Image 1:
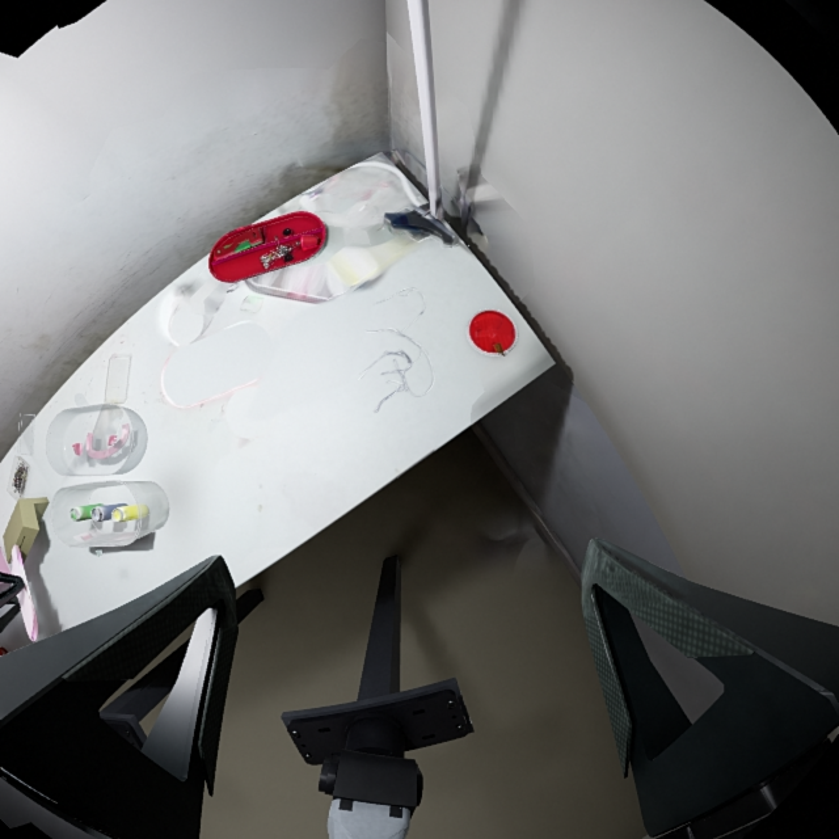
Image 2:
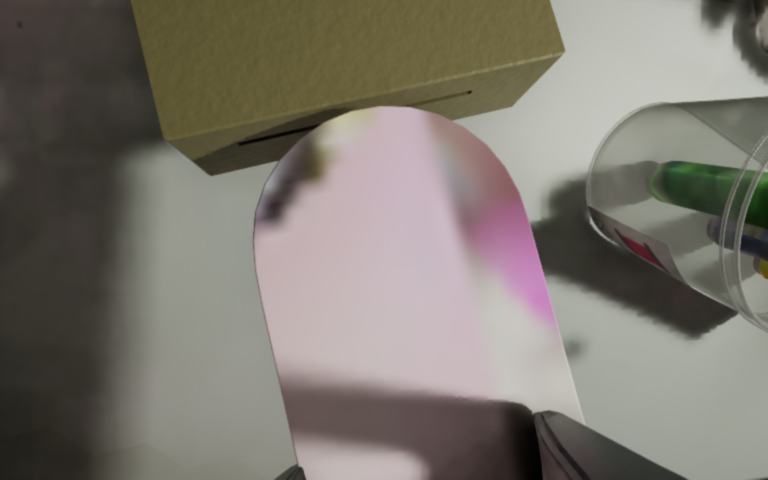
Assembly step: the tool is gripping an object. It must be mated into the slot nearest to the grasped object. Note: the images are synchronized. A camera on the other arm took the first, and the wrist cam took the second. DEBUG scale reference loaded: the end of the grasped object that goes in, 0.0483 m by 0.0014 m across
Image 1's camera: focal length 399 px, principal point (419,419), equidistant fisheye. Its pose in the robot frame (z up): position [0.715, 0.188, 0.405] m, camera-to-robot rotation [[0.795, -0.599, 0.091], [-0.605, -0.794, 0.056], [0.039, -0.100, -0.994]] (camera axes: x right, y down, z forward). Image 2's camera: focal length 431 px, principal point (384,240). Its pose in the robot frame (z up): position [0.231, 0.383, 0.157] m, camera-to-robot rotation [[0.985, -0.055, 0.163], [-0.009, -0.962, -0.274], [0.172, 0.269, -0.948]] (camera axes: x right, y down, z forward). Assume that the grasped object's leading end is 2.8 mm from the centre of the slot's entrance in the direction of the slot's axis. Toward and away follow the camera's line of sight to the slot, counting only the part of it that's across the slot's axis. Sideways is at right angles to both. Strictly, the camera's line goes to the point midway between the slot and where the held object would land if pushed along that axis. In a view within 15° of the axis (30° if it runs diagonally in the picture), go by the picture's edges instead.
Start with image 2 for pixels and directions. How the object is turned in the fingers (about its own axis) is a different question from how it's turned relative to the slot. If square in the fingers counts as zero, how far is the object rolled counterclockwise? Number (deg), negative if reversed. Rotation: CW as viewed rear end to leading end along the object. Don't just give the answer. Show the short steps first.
Across its leading end, its midline runs from (312,120) to (402,99)
Square in the fingers, that would run from (314,123) to (402,96)
So it's rolled about 9° clockwise
Final answer: -9
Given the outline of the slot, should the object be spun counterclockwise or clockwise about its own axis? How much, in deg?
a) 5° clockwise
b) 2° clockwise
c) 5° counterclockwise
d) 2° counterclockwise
a
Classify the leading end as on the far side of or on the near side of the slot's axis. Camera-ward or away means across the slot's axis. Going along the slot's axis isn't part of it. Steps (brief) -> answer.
Image 2: leading end at (357,110), slot at (358,117)
Image 1: leading end at (12,549), slot at (19,548)
Let g be the gap along the axis, d the offset away from image 2's camera, and s the offset to the right in image 2
s ≈ 0.2 mm
In image 2 it looks -1.2 mm out along the axis: 0.94 g + 0.34 d = -1.2
In image 1 it looks -10.4 mm across the axis (right is positive): 0.94 d + 0.33 s = -10.4
Solving: g = 2.8 mm, d = -11.1 mm
Final answer: near side
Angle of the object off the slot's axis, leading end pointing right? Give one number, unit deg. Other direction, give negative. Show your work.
Leading end at (357,110)
50 mm back along its center line: (429,390)
If it were straight, that would be at (433,388)
The difference has a component of 4.7 px left
At about 5.92 px/mm, that's 4.7 / 5.92 = 0.8 mm
Its rear end leans asin(0.8 / 50) = 1° that way, so its leading end points right
Final answer: 1
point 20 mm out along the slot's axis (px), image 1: (22,560)
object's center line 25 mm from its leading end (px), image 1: (16,564)
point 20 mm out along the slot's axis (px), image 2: (384,211)
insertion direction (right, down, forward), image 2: [-0.26, -0.96, 0.07]
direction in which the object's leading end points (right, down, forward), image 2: [-0.25, -0.97, 0.07]
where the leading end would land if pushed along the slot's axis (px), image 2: (353,95)
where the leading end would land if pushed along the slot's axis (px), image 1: (12,547)
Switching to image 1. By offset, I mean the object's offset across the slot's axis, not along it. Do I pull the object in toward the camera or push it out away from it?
Push it out away from the camera, 3.7 mm.
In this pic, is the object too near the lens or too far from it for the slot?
Too near
